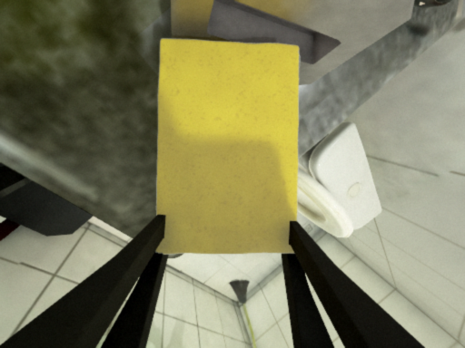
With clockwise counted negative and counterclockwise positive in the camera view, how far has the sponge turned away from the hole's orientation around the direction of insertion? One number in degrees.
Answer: +17.1°
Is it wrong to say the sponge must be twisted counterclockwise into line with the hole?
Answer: Yes
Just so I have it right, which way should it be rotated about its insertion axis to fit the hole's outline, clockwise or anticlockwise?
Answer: Clockwise
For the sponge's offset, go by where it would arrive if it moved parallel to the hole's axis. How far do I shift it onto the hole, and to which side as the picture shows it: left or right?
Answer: 24.6 mm to the right
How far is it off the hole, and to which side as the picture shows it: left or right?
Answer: 24.6 mm to the left
